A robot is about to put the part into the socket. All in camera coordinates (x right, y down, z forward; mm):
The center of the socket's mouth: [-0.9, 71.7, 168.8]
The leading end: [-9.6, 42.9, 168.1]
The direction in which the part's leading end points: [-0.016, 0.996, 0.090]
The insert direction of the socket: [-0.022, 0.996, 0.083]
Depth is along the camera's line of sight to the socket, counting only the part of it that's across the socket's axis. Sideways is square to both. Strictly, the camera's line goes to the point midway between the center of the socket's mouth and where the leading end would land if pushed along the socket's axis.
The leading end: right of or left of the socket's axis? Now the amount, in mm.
left, 9 mm

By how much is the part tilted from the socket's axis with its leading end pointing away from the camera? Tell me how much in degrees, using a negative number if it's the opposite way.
0.3

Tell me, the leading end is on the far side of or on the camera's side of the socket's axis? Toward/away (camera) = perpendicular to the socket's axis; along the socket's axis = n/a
far side

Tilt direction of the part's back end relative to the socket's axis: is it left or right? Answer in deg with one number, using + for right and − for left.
-0.3
